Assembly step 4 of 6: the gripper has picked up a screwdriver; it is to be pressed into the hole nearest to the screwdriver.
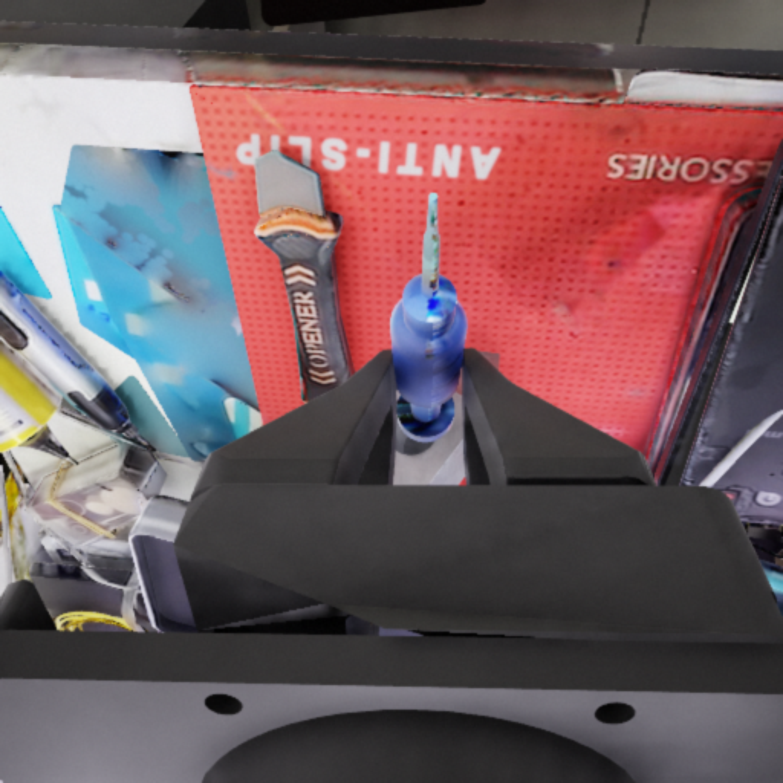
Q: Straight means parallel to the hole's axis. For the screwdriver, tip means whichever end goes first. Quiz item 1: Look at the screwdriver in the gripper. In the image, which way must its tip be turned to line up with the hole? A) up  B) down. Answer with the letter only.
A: B
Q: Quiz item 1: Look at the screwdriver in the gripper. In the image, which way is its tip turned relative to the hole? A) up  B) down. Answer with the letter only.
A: A
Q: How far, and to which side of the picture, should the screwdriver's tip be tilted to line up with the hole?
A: 13° to the right
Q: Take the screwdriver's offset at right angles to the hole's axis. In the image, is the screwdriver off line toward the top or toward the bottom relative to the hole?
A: Toward the bottom
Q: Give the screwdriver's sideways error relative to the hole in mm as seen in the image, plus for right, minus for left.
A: +8.3 mm
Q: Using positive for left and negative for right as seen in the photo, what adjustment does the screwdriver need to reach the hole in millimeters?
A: +8.3 mm
